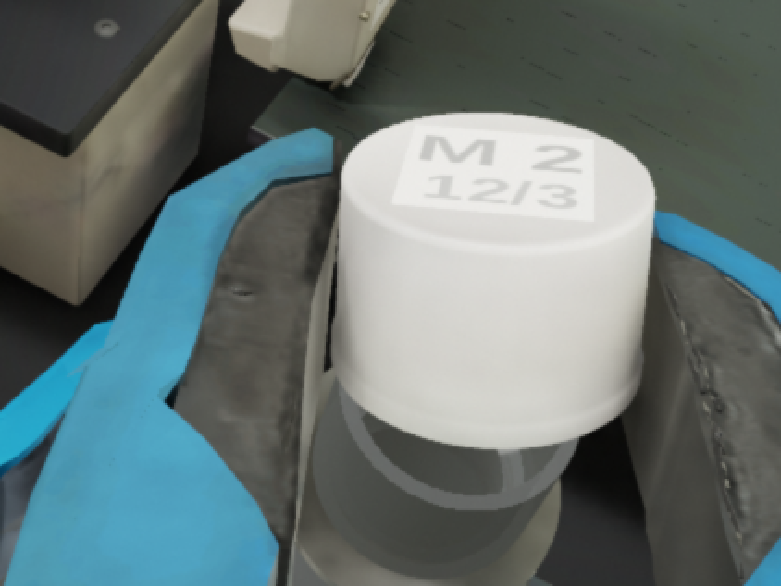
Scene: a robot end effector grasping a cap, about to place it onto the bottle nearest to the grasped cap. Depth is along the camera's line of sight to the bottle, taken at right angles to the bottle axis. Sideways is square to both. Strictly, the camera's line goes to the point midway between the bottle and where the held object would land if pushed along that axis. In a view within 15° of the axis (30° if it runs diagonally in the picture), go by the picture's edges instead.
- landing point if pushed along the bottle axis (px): (466, 392)
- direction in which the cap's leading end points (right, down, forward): [-0.04, 0.92, 0.38]
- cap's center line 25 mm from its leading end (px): (497, 184)
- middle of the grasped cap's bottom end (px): (486, 352)

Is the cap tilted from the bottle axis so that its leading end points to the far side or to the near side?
near side

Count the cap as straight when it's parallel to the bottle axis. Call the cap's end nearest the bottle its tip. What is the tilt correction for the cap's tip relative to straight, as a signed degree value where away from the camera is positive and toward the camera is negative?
+21.5°
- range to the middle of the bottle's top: 19.2 cm
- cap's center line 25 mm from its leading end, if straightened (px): (537, 248)

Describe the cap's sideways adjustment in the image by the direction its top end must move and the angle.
Right, 18.9°
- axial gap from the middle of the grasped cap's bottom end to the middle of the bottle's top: 11.2 mm
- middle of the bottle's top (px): (462, 391)
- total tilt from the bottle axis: 28.3°
